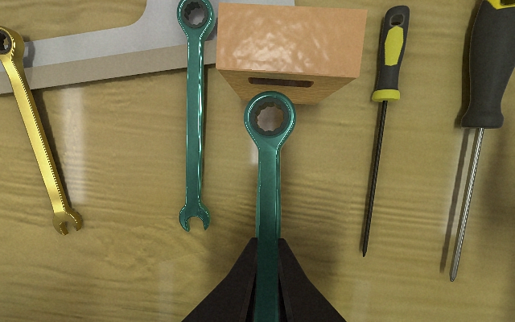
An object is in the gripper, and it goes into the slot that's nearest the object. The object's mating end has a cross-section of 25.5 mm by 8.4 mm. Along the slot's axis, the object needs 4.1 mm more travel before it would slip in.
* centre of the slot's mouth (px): (280, 82)
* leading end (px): (270, 92)
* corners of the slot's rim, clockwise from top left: (246, 77), (315, 81), (310, 87), (249, 83)
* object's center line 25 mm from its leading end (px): (269, 143)
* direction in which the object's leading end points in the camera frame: [0.02, -1.00, 0.02]
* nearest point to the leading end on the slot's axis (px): (279, 91)
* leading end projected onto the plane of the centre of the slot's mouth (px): (271, 83)
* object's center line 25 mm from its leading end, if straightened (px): (266, 143)
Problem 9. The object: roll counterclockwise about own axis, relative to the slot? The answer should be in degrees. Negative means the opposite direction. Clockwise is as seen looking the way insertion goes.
+6.8
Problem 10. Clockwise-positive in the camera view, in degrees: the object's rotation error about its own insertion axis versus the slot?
-6.8°
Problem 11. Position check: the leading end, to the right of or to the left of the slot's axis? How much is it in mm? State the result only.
left, 4.3 mm
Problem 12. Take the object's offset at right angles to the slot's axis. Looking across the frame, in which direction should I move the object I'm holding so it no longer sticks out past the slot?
To the right.
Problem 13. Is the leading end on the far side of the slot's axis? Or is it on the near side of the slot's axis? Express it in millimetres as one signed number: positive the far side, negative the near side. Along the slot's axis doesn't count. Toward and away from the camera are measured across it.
+3.4
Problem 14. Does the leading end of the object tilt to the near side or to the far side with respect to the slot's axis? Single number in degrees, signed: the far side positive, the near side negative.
+8.2
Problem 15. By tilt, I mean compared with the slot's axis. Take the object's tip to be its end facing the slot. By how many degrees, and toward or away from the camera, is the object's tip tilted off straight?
8.2 degrees, away from the camera.
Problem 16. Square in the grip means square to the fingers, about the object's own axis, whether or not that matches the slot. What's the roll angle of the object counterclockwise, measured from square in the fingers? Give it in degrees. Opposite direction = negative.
+6.3
